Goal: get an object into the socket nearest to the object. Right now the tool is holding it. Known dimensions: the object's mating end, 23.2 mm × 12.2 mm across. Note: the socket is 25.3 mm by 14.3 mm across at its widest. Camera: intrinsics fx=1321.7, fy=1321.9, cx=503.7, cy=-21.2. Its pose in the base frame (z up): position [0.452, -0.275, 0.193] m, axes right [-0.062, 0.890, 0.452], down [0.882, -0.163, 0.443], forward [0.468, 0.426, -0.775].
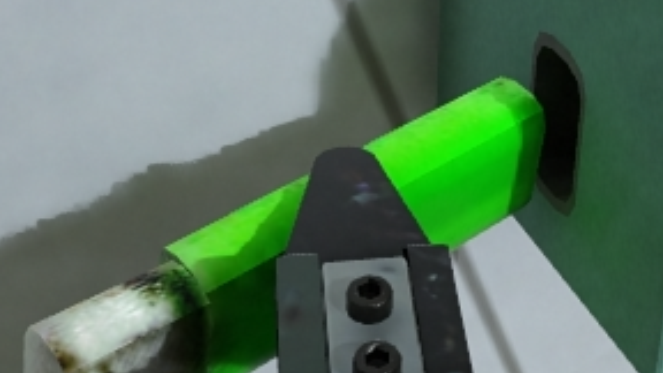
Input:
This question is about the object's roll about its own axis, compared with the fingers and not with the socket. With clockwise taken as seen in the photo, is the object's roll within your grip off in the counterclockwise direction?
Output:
No

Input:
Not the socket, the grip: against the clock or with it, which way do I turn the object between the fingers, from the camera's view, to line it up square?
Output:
against

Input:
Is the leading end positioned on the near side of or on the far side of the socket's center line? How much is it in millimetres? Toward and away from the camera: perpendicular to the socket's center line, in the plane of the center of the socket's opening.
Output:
5.0 mm to the far side

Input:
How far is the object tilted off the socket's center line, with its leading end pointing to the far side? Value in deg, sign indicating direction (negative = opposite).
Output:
13

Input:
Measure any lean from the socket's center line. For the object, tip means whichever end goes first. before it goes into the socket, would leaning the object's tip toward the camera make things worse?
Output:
no

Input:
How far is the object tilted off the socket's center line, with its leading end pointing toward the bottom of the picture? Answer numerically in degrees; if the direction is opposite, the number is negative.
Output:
-11

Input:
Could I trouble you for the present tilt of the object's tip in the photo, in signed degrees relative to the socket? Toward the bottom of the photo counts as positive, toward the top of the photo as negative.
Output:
-11°

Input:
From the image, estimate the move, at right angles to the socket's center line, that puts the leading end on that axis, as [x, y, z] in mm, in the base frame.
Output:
[-4.2, 0.0, 3.1]

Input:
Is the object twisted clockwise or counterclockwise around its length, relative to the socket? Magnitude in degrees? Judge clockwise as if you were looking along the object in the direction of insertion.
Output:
8 deg clockwise

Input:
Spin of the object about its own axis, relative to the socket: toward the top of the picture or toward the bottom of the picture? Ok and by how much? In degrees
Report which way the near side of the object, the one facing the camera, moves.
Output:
8 deg down

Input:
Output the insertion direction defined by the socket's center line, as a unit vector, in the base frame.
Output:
[0.00, 1.00, 0.00]

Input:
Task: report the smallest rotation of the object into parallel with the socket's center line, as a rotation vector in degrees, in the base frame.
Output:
[17, 0, -1]

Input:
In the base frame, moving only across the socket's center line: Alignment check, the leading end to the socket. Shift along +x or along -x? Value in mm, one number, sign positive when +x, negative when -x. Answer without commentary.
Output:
-4.2

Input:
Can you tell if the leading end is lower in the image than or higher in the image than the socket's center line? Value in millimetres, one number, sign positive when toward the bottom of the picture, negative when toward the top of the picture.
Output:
1.3

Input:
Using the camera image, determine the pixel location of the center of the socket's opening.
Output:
(554, 124)

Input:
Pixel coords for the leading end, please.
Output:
(512, 143)

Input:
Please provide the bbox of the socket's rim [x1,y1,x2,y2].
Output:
[529, 45, 580, 202]

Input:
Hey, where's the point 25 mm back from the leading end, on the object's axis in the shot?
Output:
(391, 206)

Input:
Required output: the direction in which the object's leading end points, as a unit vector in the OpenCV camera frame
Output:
[0.72, -0.30, 0.62]

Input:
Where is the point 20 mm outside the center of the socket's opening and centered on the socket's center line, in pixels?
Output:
(439, 152)

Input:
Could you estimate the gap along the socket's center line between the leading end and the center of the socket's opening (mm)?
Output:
5.6

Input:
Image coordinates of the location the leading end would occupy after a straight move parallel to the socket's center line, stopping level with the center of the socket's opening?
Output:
(542, 135)

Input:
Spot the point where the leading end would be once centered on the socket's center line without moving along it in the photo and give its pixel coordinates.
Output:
(523, 131)

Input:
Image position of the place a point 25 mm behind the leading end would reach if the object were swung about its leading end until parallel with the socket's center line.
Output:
(366, 178)
